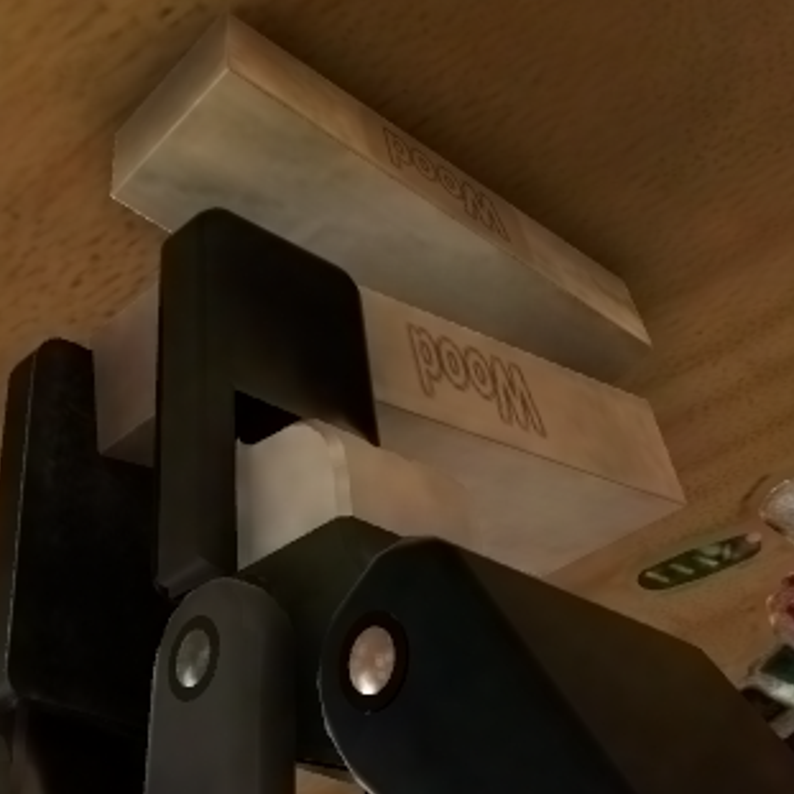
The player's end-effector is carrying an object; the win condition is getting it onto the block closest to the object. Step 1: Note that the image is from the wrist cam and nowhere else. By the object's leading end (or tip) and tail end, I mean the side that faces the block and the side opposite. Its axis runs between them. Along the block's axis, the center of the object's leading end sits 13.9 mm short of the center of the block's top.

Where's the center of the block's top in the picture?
[393, 276]
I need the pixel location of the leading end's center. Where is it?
[390, 370]
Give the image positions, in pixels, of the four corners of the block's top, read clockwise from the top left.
[227, 62], [660, 349], [530, 455], [104, 198]
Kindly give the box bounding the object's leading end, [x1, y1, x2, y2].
[86, 228, 649, 474]
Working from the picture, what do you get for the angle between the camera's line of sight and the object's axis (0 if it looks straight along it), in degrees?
62
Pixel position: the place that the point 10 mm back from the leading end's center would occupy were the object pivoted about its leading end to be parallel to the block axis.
[402, 431]
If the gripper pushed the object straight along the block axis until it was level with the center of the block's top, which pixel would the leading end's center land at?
[375, 295]
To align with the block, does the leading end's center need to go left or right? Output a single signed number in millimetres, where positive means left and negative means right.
-3
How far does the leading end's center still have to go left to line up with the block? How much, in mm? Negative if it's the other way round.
-3
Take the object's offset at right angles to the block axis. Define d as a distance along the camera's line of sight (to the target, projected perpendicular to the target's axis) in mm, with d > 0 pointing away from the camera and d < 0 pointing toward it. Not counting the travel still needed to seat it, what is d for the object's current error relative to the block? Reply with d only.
3
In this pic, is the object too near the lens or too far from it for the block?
Too far
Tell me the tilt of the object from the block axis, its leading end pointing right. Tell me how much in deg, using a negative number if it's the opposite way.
-2
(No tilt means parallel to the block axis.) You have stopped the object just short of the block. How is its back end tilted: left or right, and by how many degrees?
Right, 2°
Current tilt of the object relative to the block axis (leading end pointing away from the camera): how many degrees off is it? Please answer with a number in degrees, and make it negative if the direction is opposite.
-18
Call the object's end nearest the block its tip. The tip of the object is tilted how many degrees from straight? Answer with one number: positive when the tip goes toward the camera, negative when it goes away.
+18°
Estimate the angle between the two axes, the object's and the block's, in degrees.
18
